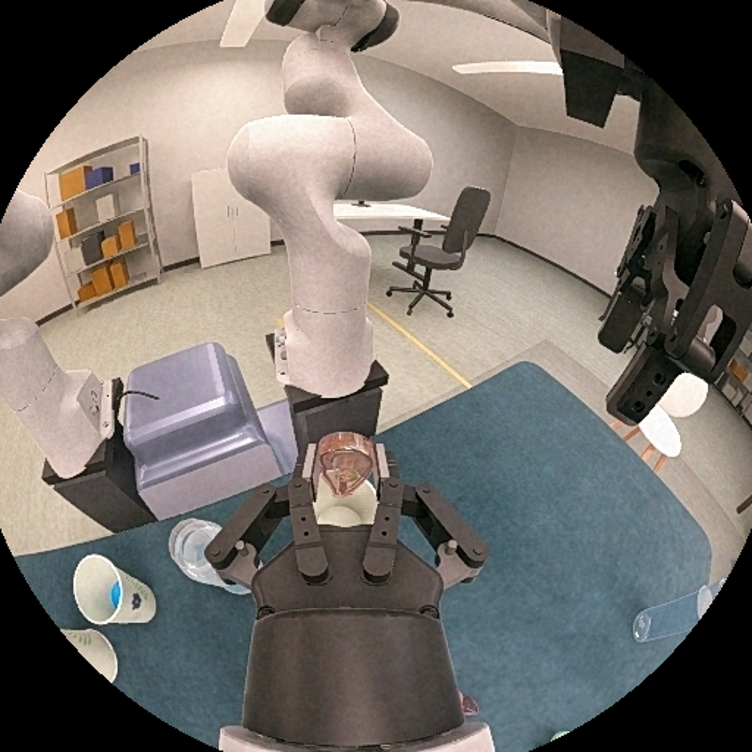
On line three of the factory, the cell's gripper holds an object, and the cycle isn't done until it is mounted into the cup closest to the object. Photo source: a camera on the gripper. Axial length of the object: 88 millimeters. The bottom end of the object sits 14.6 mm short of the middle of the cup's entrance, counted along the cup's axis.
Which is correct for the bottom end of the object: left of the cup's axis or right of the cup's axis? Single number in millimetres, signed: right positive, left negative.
0.4
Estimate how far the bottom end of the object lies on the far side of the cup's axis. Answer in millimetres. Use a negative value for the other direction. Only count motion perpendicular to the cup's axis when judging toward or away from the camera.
5.4
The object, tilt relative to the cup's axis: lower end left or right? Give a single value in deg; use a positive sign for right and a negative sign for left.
-3.3
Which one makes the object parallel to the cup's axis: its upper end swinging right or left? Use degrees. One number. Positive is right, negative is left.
-3.3
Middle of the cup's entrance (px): x=338, y=504
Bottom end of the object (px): x=338, y=493
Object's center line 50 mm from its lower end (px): x=342, y=467
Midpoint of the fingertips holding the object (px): x=346, y=459
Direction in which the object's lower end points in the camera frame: [-0.16, 0.73, 0.66]
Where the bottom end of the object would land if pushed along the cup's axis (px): x=339, y=499
